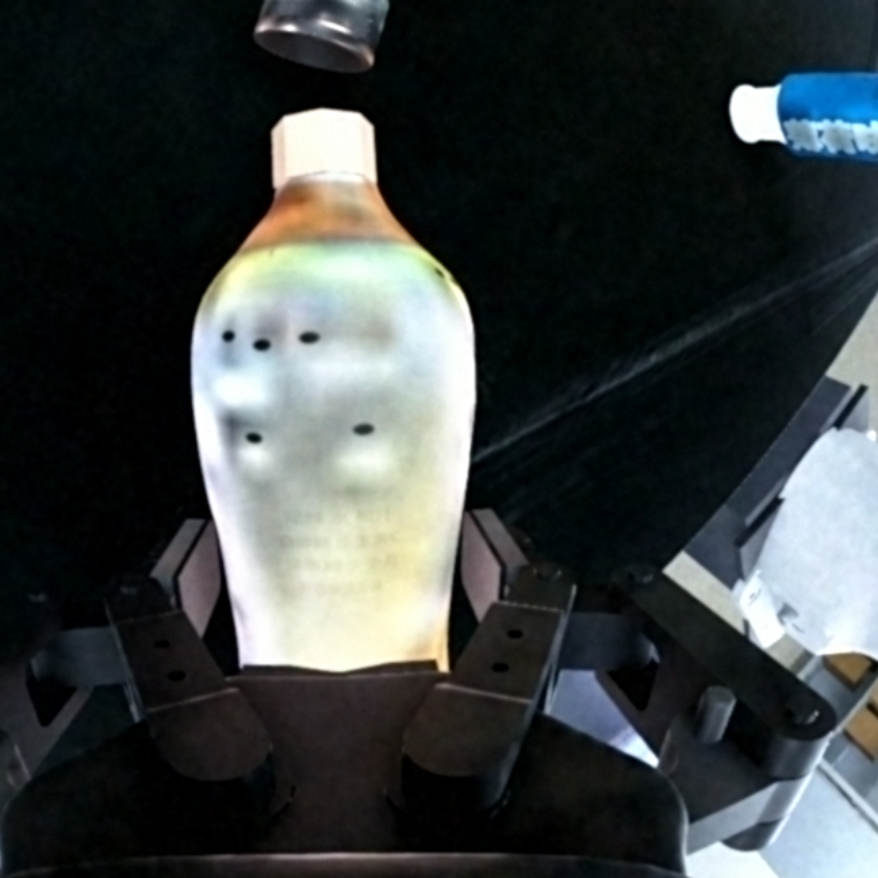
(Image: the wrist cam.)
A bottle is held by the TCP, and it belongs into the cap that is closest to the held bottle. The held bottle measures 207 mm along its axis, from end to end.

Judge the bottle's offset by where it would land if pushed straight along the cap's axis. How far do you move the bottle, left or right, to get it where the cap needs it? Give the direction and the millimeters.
7.8 mm left
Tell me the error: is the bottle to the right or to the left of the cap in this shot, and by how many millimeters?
To the right, 7.8 millimeters
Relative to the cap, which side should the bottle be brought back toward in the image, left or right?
Left
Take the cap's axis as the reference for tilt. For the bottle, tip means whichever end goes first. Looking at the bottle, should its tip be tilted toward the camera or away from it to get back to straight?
toward
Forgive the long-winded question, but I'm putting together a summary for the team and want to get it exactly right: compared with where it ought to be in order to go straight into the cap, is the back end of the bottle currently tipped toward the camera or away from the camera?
Toward
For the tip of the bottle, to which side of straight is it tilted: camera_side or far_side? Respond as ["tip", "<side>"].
["tip", "far_side"]
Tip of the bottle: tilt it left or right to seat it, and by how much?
Right by 16°
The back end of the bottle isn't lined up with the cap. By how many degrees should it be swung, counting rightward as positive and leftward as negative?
-16°
